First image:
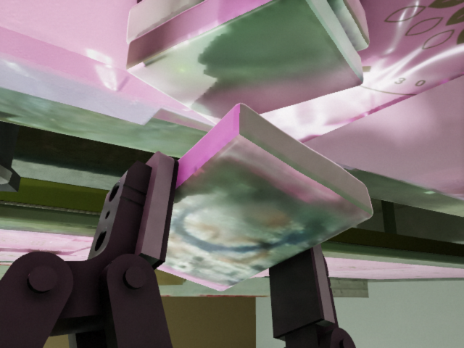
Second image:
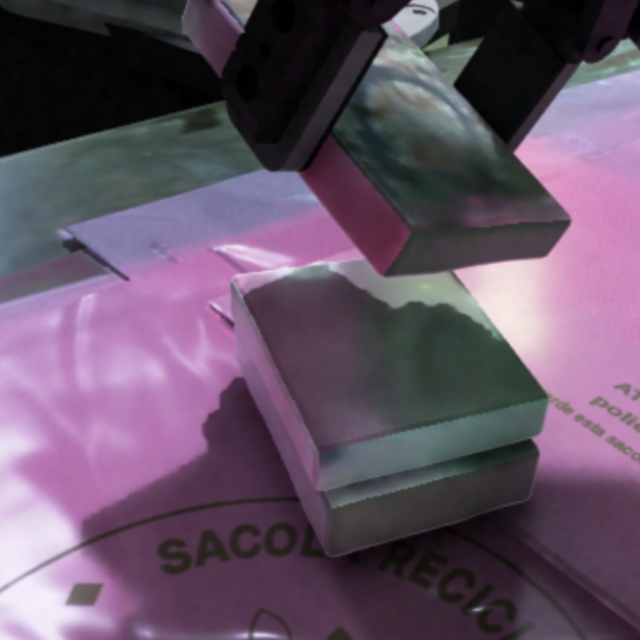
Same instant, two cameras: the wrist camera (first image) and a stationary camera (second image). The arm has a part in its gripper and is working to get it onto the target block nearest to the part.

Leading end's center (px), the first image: (229, 203)
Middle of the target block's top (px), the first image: (246, 78)
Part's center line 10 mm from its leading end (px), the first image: (228, 226)
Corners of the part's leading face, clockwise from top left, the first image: (112, 220), (238, 96), (368, 182), (223, 264)
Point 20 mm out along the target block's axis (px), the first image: (246, 126)
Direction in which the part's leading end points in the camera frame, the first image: [0.04, -0.76, 0.64]
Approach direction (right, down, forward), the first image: [0.02, -0.95, 0.31]
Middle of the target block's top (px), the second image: (386, 332)
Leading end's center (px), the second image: (370, 149)
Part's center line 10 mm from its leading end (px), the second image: (389, 115)
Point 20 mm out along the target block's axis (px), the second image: (392, 267)
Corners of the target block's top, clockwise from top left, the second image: (227, 273), (436, 245), (555, 395), (317, 452)
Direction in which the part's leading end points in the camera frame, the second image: [-0.55, 0.67, 0.50]
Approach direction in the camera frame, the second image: [-0.19, 0.79, 0.58]
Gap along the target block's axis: 46.9 mm
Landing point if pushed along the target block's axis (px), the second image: (358, 312)
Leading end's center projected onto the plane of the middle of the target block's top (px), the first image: (231, 90)

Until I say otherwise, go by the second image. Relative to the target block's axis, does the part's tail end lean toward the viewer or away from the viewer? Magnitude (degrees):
Toward, 3°

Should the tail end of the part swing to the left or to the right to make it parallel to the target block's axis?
Left

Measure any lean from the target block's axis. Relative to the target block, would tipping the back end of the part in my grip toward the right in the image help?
No

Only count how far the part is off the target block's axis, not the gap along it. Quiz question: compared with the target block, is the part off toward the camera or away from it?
Away from it

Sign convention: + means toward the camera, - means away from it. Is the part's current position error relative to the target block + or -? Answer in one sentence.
The error is -.

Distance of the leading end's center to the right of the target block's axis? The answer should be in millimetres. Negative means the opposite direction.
-7.5

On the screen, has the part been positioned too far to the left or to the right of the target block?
It has been positioned too far to the left.

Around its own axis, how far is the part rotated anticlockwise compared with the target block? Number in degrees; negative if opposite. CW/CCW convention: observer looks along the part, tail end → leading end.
17

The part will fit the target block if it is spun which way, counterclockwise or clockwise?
clockwise

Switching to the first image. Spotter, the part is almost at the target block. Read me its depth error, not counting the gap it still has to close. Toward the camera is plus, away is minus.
-8.7 mm
